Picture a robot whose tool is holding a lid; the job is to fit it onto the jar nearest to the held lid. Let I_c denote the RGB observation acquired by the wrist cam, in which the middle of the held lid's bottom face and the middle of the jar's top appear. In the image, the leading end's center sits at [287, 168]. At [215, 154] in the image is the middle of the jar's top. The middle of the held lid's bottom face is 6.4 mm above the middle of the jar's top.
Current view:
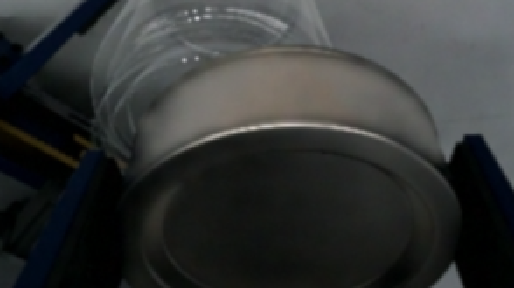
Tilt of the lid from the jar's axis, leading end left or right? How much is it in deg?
right, 4°
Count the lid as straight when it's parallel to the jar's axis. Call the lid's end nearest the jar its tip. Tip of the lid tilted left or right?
Right
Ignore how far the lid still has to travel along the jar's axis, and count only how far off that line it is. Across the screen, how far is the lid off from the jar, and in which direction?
17.8 mm to the right
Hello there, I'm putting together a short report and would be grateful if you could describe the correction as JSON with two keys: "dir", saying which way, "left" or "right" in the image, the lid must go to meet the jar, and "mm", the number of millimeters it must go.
{"dir": "left", "mm": 17.8}
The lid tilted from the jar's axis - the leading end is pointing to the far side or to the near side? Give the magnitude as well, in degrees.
near side, 2°
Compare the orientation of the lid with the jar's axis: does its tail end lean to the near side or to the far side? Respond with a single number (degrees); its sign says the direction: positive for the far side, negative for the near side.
2
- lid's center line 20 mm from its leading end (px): [289, 250]
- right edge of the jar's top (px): [333, 148]
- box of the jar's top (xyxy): [90, 55, 333, 231]
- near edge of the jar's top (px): [209, 53]
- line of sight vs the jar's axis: 46°
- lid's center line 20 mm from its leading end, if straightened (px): [297, 248]
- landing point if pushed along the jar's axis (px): [285, 148]
